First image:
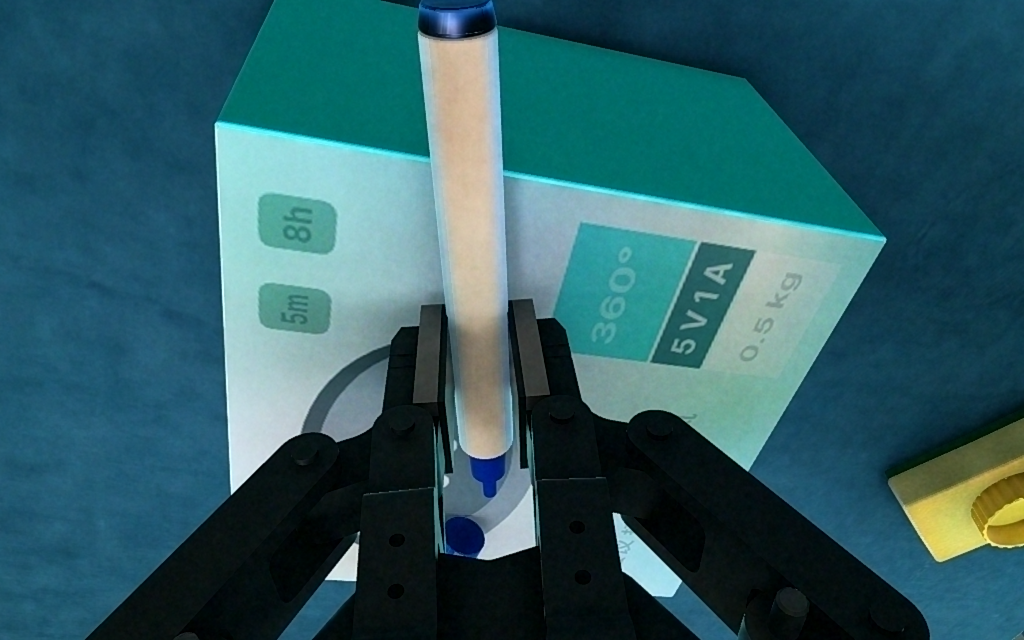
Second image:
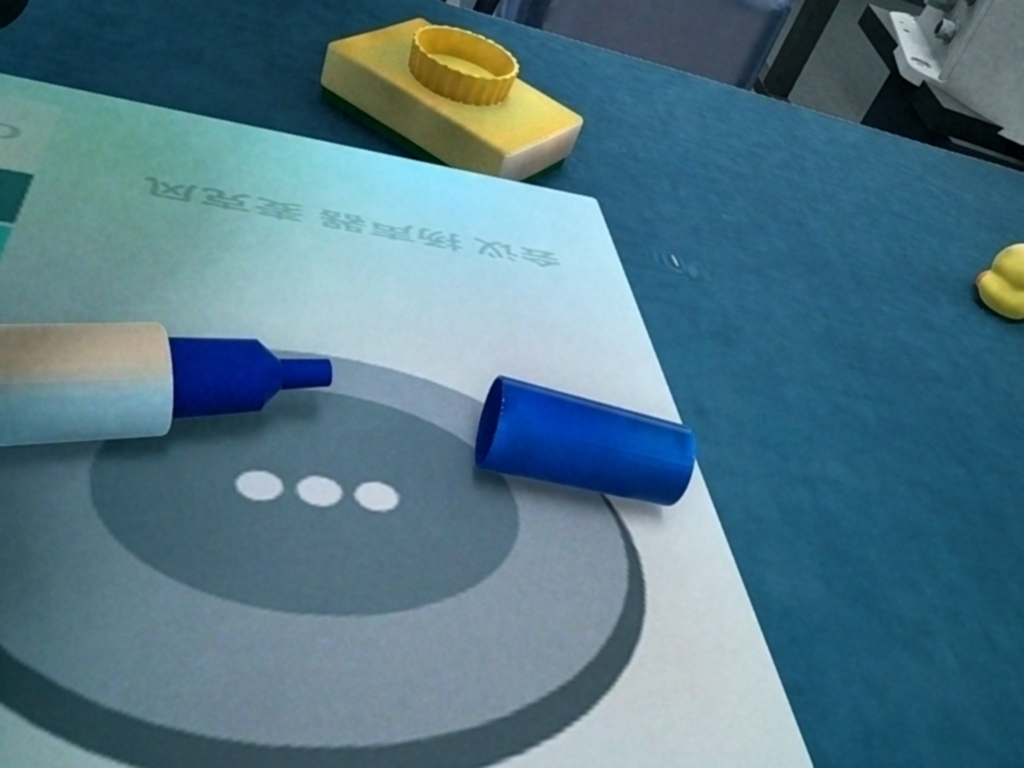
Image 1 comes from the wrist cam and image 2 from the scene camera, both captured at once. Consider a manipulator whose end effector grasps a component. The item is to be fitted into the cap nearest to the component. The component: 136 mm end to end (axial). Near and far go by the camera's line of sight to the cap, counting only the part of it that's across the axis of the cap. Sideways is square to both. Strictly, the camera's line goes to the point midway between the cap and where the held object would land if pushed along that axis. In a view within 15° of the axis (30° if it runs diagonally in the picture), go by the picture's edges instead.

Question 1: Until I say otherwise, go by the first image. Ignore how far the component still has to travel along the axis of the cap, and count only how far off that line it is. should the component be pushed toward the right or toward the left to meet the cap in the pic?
toward the left

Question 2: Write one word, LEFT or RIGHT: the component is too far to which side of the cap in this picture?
RIGHT

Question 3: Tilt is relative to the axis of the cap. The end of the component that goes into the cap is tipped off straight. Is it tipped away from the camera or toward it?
away

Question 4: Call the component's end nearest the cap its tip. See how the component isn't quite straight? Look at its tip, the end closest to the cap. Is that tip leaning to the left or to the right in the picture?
Right

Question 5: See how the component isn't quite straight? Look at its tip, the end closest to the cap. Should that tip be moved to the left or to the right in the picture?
Left

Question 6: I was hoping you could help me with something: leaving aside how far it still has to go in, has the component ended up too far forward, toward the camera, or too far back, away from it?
forward
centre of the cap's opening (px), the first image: (463, 535)
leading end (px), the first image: (490, 492)
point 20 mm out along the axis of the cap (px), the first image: (484, 495)
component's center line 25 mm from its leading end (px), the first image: (485, 432)
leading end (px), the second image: (328, 372)
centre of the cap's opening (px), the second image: (488, 421)
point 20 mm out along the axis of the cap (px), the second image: (354, 389)
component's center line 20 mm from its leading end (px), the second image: (180, 378)
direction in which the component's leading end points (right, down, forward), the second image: [0.88, -0.04, 0.47]
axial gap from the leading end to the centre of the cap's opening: 24.3 mm
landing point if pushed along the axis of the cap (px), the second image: (492, 411)
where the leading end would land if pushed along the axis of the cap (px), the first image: (464, 540)
